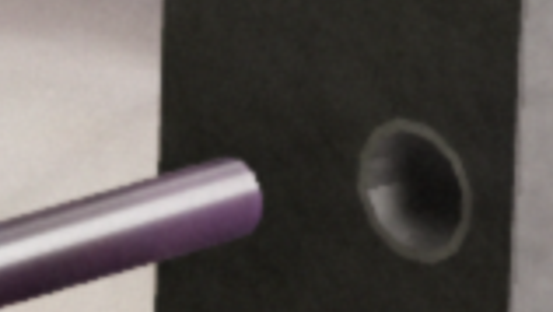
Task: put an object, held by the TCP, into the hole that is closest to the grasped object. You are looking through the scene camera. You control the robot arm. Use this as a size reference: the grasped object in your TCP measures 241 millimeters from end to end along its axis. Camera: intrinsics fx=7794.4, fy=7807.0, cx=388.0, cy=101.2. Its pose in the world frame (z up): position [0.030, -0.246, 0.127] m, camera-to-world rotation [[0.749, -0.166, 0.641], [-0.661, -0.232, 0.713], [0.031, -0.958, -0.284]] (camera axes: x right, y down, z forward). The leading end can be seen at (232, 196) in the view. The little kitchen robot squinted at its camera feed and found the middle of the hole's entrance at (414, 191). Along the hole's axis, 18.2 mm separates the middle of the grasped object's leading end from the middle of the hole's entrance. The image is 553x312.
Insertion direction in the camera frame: [0.66, -0.19, 0.72]
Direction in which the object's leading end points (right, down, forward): [0.65, -0.20, 0.73]
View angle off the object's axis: 45°
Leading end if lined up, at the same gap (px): (288, 229)
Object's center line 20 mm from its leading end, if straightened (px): (88, 239)
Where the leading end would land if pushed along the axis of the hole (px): (359, 159)
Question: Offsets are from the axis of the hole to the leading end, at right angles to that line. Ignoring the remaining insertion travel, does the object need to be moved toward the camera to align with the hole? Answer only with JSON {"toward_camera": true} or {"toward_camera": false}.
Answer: {"toward_camera": true}
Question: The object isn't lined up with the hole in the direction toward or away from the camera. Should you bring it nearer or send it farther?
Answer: Nearer
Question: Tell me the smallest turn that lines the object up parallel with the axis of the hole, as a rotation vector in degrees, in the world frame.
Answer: [0, 1, -1]
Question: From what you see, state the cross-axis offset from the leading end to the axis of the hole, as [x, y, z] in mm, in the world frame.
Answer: [0.9, -7.2, -1.6]
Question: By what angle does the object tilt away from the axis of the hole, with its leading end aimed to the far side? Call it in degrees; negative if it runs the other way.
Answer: 0
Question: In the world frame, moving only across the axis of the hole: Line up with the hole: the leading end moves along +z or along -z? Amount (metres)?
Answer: 0.0016 m -z
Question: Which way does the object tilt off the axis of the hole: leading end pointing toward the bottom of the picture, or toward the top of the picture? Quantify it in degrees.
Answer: 1° up
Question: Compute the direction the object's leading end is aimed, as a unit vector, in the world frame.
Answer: [0.99, 0.13, 0.01]
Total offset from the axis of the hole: 0.0074 m
